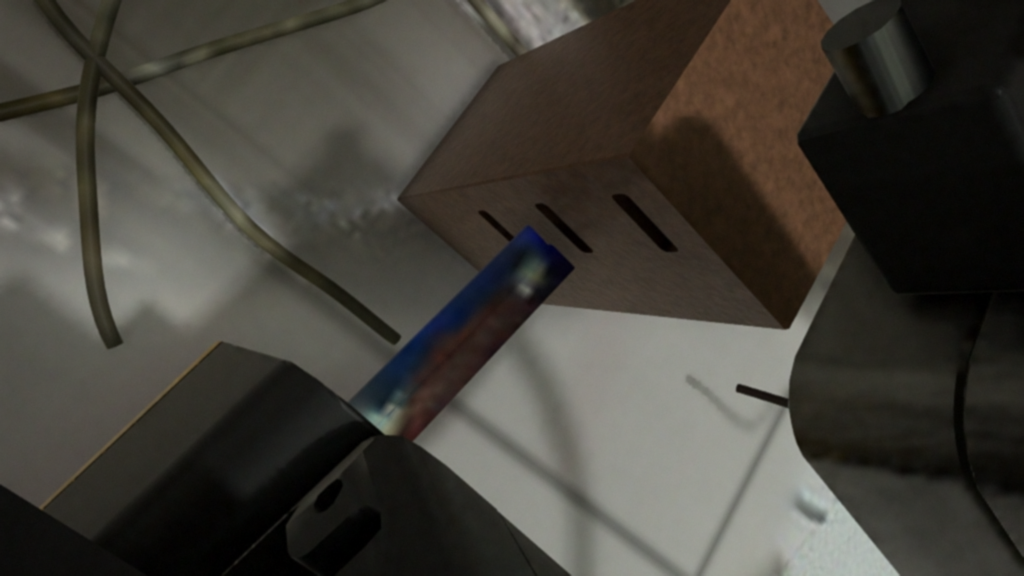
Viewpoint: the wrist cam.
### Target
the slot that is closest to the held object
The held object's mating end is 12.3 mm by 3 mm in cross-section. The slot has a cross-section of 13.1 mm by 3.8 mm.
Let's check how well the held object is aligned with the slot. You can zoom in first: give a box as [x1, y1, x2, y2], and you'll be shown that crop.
[320, 120, 680, 480]
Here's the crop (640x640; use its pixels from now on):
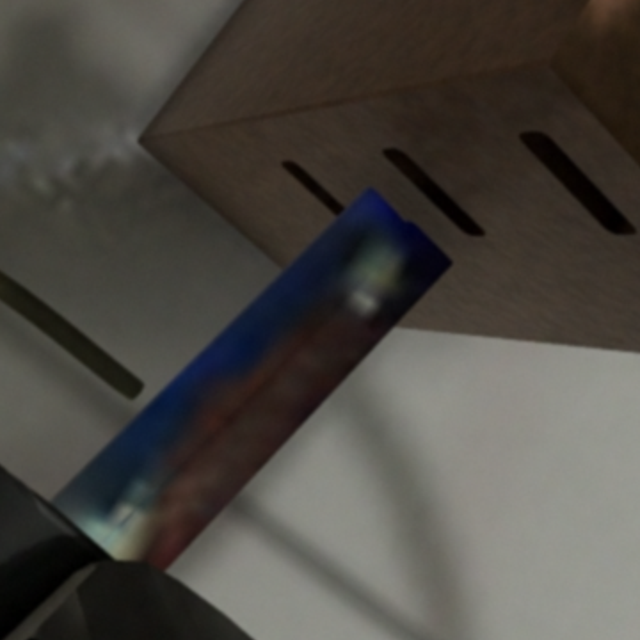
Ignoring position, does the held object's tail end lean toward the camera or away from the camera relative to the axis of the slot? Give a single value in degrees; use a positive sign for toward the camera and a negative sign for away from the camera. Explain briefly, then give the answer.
If it were straight, the held object would be seen about 70° from end-on
It's seen about 81° from end-on
Its tail end leans 81 - 70 = 11° away from the camera, so its leading end points toward the camera
Answer: -11
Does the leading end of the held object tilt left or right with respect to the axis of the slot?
right
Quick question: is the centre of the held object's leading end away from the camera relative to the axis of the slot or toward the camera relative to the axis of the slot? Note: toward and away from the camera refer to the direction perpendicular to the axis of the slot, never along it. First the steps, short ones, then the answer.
Leading end at (413, 222), slot at (434, 193)
Gap along the axis ≈ 2.9 mm
Pushed straight in, it lands at (429, 199)
Its miss has a component of 7.8 px away from the camera
Scale that way ≈ 3.94 px/mm
Offset = 7.8 / 3.94 = 2.0 mm
Answer: away
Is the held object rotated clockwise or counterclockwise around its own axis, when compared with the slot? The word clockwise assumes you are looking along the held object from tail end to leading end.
counterclockwise
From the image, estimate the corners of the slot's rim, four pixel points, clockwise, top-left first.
(377, 149), (399, 147), (490, 236), (467, 236)
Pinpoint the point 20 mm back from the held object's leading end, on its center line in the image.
(266, 373)
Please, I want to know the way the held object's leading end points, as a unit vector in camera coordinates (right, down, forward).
[0.69, -0.72, 0.08]
